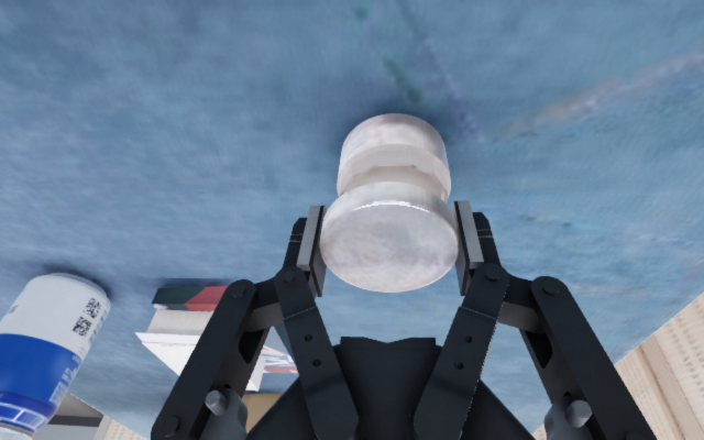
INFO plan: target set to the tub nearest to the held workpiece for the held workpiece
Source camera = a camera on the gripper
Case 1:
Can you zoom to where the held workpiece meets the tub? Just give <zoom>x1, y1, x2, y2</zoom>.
<zoom>320, 120, 510, 310</zoom>
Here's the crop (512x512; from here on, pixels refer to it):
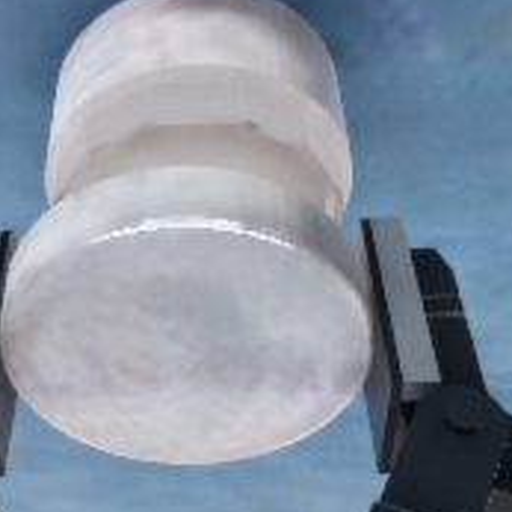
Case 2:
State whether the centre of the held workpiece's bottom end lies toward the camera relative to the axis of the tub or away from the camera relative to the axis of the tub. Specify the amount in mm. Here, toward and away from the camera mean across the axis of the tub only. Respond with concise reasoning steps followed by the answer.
Leading end at [183, 300], tub at [197, 226]
Gap along the axis ≈ 20.0 mm
Pushed straight on, it lands at [183, 214]
Its miss has a component of 12.5 px toward the camera
Scale that way ≈ 3.95 px/mm
Offset = 12.5 / 3.95 = 3.2 mm
So: 3.2 mm toward
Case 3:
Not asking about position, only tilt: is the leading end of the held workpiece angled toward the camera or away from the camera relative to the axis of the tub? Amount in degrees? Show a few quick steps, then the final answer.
Leading end at [183, 300]
10 mm back along its center line: [183, 346]
If it were straight, that would be at [183, 348]
The difference has a component of 2.3 px toward the camera
At about 3.89 px/mm, that's 2.3 / 3.89 = 0.6 mm
Its back end leans asin(0.6 / 10) = 3° that way, so its leading end points away from the camera
So: 3 degrees away
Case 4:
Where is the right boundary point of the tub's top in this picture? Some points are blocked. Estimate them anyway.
[346, 224]
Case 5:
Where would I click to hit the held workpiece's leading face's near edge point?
[181, 161]
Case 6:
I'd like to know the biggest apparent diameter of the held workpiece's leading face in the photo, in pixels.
359
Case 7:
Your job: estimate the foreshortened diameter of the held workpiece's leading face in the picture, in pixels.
247
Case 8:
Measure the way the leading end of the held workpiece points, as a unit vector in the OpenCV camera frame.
[0.07, -0.70, 0.71]
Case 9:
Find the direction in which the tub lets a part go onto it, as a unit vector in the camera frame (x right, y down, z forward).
[0.06, -0.74, 0.67]
